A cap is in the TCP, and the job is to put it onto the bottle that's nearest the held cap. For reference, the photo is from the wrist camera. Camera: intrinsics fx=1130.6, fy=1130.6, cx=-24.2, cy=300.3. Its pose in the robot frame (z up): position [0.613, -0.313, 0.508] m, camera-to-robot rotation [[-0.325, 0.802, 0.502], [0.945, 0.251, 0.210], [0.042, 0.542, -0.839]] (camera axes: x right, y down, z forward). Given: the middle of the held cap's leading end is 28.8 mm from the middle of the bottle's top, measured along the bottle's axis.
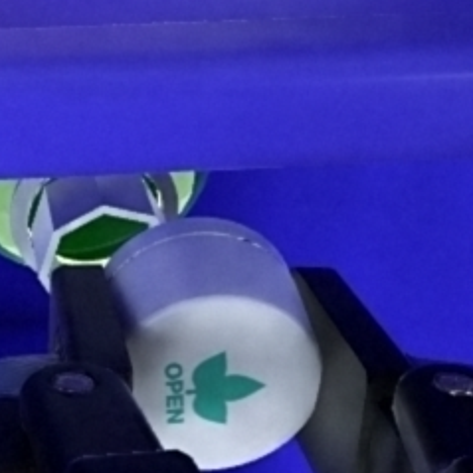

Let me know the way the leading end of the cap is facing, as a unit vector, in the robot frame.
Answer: [-0.03, 0.05, -1.00]

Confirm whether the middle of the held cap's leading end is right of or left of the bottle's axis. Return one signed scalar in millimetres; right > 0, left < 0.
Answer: 10.8

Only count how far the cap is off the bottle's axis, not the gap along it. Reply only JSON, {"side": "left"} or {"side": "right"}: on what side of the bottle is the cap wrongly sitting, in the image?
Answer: {"side": "right"}

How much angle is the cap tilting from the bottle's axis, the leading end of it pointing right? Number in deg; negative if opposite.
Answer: 3.4

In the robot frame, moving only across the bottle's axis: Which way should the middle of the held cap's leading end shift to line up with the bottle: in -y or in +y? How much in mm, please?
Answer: 3.6 mm -y

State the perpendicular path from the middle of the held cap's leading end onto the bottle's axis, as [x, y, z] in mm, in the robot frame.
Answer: [12.9, -3.6, 0.0]

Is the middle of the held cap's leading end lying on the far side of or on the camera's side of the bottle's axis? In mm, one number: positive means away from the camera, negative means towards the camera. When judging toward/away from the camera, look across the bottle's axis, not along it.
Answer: -7.9

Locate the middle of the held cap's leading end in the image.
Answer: (190, 303)

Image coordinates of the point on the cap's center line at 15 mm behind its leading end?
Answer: (206, 364)

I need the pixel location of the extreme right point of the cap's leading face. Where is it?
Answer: (291, 276)

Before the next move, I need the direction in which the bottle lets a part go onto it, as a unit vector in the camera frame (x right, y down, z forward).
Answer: [-0.04, -0.54, 0.84]

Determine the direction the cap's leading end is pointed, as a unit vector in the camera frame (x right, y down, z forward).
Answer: [0.02, -0.56, 0.83]

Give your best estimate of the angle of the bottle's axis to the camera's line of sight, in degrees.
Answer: 32.4

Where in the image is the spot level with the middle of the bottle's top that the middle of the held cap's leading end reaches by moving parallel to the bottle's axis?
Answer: (156, 211)
